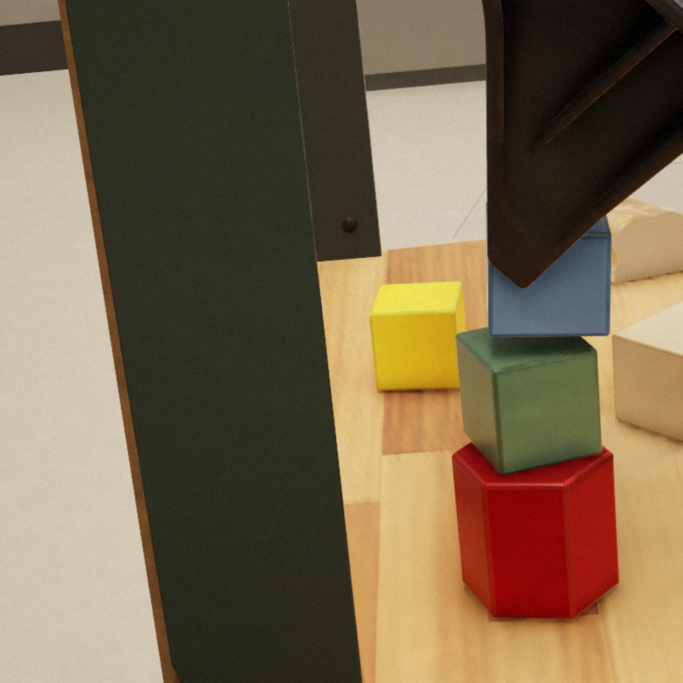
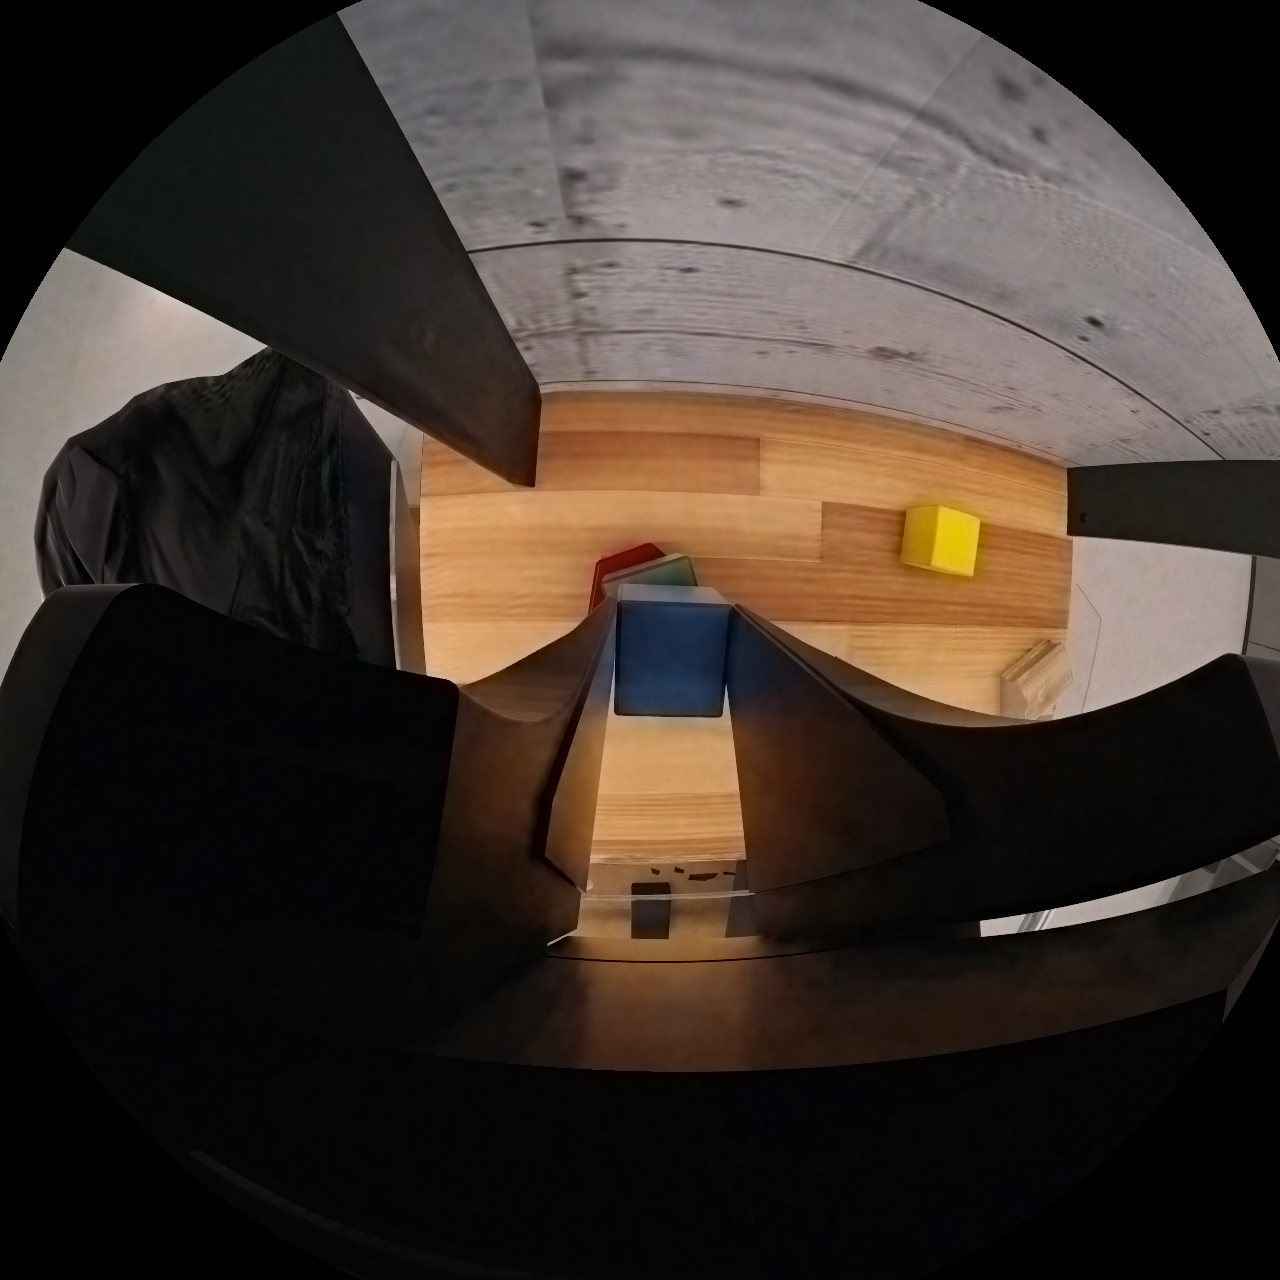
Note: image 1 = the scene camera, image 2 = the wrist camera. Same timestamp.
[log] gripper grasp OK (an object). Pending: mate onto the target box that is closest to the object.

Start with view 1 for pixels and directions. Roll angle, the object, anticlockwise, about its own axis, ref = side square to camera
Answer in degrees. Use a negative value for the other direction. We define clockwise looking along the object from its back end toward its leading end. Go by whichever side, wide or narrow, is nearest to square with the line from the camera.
3.1
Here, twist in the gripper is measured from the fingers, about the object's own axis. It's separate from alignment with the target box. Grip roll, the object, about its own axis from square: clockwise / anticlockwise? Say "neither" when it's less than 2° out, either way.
neither
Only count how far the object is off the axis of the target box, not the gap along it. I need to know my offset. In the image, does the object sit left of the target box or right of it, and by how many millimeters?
Right of it, 6 mm
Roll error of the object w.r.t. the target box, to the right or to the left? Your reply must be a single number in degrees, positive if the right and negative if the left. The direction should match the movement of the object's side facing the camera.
-19.3
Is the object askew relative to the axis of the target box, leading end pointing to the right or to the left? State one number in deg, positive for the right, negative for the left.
-3.8
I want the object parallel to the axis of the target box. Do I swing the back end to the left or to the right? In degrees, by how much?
3.8° left
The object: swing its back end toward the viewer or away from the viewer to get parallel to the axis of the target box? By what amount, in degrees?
0.4° away
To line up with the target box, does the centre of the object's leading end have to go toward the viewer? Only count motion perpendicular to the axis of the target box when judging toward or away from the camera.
yes
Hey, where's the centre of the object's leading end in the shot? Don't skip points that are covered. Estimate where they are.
(546, 316)
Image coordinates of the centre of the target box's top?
(524, 340)
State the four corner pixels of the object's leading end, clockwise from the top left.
(486, 296), (601, 295), (610, 337), (488, 338)
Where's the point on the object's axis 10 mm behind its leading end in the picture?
(546, 280)
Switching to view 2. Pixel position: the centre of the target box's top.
(657, 612)
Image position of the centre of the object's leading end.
(664, 634)
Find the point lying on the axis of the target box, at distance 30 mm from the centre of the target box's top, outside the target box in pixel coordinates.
(666, 629)
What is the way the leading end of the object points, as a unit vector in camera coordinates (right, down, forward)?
[-0.02, -0.27, 0.96]
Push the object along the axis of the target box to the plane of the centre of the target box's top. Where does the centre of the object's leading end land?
(663, 631)
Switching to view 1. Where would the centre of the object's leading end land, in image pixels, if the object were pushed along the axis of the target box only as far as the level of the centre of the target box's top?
(547, 335)
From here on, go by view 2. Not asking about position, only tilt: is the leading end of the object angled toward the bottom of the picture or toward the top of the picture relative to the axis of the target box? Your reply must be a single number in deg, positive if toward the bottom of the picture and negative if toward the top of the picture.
-3.8
